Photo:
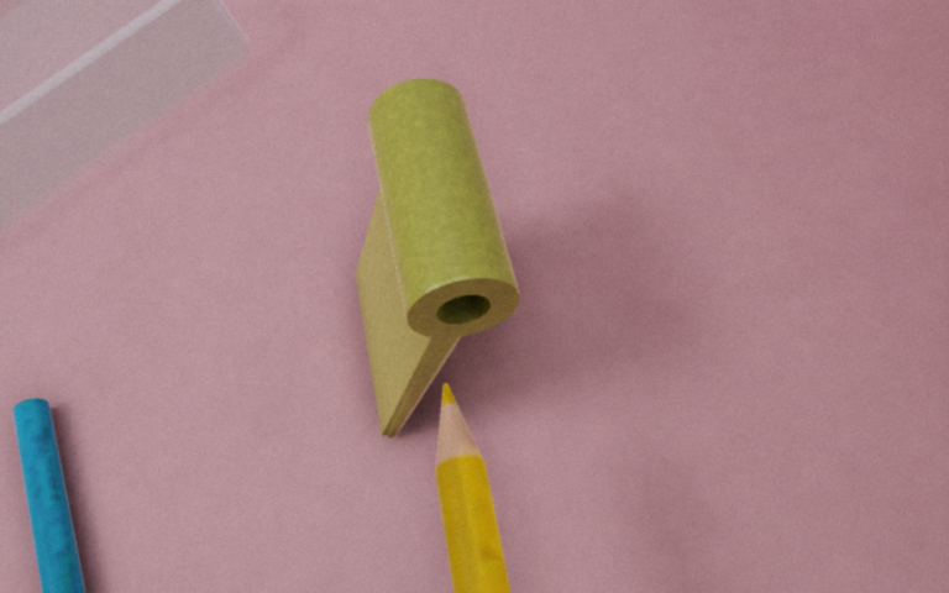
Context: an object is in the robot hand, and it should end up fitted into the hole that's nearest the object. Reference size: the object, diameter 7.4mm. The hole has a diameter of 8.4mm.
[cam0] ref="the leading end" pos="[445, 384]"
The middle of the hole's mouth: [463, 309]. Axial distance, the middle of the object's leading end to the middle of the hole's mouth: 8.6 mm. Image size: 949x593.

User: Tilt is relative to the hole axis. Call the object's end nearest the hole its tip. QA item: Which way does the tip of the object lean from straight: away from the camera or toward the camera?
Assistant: The tip leans 3° away from the camera.
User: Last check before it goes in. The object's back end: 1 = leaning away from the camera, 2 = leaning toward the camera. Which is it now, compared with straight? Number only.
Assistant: 2
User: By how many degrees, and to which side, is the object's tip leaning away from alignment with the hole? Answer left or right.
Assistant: 2 degrees, right
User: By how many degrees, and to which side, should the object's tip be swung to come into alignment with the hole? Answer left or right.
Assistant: 2 degrees, left
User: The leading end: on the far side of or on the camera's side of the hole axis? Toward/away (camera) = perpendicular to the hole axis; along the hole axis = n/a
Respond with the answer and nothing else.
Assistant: Far side
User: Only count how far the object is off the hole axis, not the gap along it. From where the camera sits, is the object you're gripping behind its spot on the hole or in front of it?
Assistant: Behind
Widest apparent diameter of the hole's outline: 55 px
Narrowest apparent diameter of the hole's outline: 27 px
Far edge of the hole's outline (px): [465, 322]
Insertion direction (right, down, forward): [-0.21, -0.84, 0.49]
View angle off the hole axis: 61°
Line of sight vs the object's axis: 63°
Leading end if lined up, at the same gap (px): [475, 360]
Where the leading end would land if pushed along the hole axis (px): [435, 335]
